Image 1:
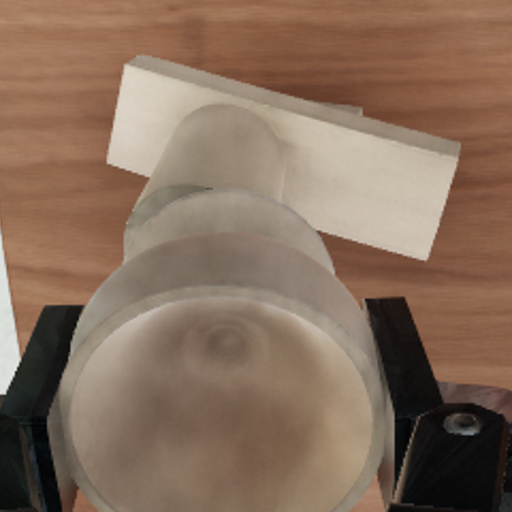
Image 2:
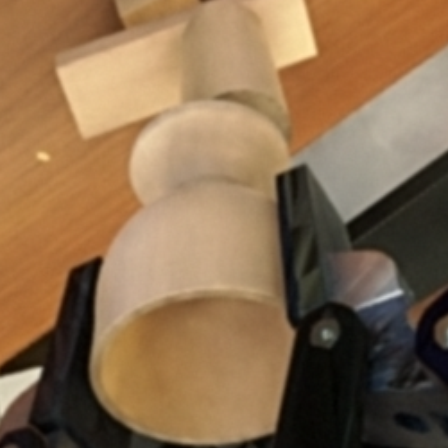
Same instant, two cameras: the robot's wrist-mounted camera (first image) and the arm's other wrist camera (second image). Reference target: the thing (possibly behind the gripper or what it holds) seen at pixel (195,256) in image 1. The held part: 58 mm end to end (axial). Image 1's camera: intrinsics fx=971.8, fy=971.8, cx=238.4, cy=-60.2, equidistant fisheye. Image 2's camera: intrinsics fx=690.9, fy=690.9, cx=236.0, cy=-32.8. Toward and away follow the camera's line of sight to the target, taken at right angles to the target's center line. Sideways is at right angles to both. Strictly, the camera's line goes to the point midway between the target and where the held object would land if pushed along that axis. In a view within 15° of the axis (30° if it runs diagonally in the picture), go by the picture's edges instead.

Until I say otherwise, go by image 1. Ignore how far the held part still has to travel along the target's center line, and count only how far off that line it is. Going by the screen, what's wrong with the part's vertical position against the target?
It's low

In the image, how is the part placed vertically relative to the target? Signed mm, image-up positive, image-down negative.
-3.1 mm

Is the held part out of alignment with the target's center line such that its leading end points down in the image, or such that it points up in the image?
down

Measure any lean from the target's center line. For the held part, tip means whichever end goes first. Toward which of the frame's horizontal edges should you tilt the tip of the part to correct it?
Toward the top edge

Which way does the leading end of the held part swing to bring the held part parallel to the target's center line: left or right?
right

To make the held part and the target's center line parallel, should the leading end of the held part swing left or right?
right

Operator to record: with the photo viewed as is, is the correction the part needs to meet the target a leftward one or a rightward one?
Leftward
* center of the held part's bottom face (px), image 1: [228, 286]
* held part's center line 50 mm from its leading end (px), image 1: [221, 408]
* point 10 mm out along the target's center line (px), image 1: [179, 276]
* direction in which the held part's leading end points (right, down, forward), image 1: [0.01, -0.02, 1.00]
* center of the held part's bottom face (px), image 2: [210, 161]
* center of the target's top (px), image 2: [238, 142]
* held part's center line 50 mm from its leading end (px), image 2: [214, 337]
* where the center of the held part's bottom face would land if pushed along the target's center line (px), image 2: [206, 150]
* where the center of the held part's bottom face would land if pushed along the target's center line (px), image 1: [235, 275]
